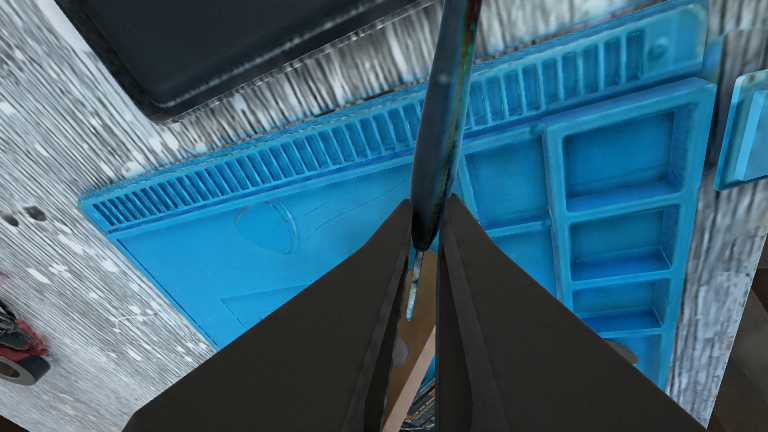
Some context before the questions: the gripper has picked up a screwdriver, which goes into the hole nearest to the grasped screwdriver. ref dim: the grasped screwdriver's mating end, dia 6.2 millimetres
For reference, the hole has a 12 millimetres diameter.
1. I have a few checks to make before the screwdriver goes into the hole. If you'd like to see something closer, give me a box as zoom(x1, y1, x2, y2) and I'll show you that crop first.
zoom(320, 220, 490, 390)
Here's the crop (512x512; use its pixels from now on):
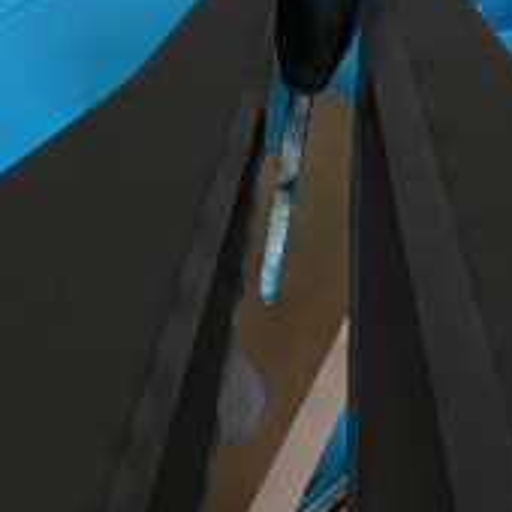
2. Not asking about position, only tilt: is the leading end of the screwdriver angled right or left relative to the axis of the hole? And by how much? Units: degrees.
right, 0.8°
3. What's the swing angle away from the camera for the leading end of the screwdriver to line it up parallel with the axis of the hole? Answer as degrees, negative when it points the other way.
1.0
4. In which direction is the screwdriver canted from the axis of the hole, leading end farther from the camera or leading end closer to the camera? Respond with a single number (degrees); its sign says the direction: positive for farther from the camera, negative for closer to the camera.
-1.0
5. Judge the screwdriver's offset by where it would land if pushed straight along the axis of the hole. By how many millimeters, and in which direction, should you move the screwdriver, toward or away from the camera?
3 mm toward the camera
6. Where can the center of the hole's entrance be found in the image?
(215, 392)
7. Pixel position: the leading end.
(265, 302)
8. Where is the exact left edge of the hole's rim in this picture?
(168, 381)
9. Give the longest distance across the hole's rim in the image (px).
98 px
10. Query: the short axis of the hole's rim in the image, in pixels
86 px
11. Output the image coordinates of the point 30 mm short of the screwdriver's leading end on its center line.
(299, 109)
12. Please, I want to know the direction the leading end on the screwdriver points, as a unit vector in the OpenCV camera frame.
[-0.07, 0.83, 0.55]
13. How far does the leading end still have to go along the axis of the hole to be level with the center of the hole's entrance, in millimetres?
15 mm
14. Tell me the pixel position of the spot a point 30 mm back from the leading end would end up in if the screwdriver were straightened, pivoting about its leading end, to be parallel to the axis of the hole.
(302, 113)
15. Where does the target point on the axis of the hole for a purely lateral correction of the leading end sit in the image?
(228, 315)
